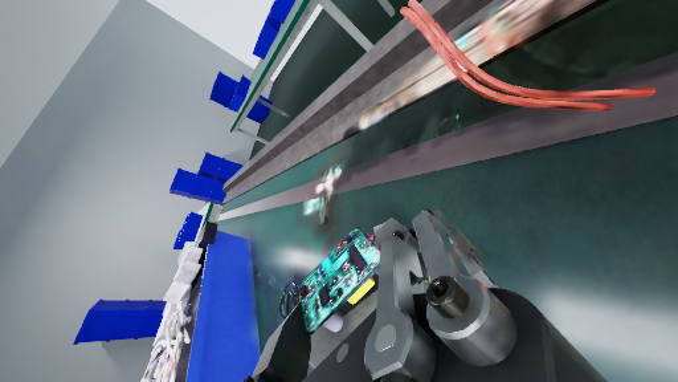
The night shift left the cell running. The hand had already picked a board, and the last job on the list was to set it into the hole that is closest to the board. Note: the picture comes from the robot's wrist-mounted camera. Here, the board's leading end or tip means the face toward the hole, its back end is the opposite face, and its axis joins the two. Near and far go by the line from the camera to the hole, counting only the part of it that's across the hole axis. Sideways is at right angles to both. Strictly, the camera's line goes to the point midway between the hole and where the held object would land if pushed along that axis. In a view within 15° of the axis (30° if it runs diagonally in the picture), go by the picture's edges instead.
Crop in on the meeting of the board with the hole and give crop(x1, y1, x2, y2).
crop(240, 192, 430, 382)
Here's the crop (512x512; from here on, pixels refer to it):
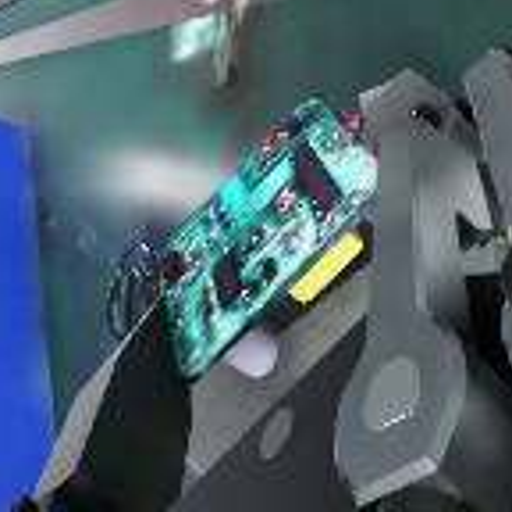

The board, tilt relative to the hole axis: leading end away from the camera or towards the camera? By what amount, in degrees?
0°

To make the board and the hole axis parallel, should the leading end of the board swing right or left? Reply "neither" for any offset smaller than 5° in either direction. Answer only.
Left

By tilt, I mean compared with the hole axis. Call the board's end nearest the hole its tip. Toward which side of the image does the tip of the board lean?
Right

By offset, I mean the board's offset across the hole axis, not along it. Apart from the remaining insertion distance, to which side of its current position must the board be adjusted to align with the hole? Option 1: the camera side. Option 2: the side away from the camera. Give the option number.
2

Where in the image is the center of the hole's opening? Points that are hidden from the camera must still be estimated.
(305, 257)

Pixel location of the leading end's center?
(316, 259)

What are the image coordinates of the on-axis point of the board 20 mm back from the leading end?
(264, 221)

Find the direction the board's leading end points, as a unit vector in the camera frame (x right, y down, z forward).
[0.66, 0.64, 0.39]

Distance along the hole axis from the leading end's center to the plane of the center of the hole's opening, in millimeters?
7.2 mm

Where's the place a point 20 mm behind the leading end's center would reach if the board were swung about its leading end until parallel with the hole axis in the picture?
(272, 211)

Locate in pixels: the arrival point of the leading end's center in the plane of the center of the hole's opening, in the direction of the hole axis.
(331, 276)
